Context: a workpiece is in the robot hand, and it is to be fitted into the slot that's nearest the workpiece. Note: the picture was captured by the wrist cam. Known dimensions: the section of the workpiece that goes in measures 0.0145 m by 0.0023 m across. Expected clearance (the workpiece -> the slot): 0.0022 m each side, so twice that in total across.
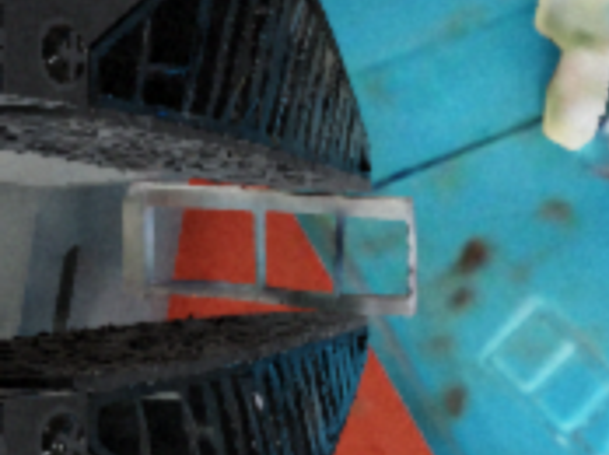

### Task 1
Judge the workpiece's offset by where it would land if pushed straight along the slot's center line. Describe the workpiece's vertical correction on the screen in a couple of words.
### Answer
Move it down

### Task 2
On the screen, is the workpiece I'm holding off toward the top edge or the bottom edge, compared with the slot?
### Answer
top

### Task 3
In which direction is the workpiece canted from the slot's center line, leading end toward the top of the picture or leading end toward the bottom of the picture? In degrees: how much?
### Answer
5 degrees down

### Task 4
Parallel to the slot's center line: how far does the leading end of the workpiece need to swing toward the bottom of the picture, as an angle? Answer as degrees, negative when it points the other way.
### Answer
-5

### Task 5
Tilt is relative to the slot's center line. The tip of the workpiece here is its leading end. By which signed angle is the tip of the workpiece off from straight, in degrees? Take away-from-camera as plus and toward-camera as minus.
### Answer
+18°
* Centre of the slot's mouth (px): [60, 320]
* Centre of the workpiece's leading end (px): [125, 238]
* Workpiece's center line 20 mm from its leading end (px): [284, 248]
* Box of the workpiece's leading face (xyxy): [120, 183, 131, 294]
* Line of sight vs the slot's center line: 77 degrees
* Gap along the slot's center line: 0.6 cm
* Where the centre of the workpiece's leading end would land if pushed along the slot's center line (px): [76, 229]
